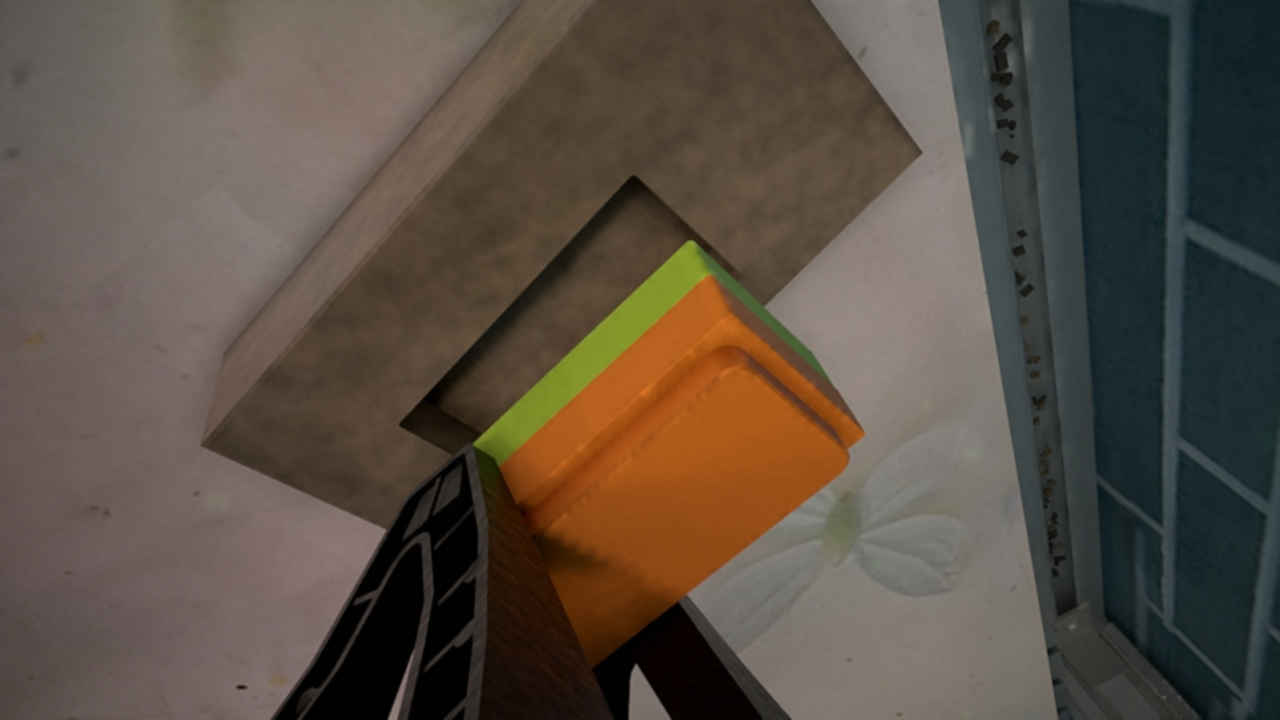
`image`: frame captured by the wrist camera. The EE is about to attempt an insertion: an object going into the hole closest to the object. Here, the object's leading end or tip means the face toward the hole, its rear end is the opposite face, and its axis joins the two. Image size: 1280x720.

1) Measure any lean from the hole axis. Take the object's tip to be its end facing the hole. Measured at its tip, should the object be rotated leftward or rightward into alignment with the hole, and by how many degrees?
Leftward, 5°
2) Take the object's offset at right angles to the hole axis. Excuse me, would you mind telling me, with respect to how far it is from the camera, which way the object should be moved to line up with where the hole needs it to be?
Farther from the camera
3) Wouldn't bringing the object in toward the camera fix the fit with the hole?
No
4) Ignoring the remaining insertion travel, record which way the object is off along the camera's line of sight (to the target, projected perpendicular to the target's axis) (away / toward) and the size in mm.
Toward, 2 mm
